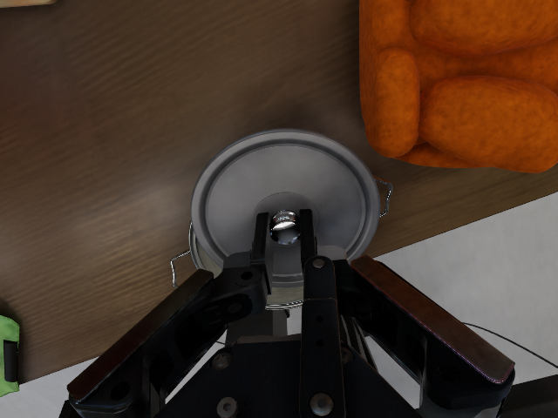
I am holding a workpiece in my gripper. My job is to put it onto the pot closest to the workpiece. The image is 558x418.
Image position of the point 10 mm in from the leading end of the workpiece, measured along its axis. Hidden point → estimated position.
[286, 223]
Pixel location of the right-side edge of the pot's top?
[361, 244]
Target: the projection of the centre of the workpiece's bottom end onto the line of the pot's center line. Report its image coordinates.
[274, 253]
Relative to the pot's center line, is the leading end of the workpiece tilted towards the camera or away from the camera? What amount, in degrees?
5° towards
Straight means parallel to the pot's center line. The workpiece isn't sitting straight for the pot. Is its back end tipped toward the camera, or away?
Away
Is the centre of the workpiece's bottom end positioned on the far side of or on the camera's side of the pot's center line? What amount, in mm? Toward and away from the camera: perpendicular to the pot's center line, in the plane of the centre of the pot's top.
25.7 mm to the camera's side
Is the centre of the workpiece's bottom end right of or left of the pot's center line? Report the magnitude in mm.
6.2 mm right
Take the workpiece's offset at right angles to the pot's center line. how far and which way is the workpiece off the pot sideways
6.2 mm right
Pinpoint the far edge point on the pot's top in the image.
[276, 311]
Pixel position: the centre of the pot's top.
[274, 245]
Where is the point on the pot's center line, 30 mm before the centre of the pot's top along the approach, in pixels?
[274, 278]
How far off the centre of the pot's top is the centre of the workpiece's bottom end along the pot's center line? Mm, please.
7.3 mm
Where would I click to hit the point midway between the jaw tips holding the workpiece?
[286, 227]
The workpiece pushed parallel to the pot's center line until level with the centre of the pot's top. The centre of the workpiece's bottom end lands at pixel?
[285, 206]
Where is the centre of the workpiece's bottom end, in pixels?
[285, 212]
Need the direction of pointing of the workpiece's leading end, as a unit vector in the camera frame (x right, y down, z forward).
[-0.01, -0.54, 0.84]
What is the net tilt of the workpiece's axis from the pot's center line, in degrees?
5
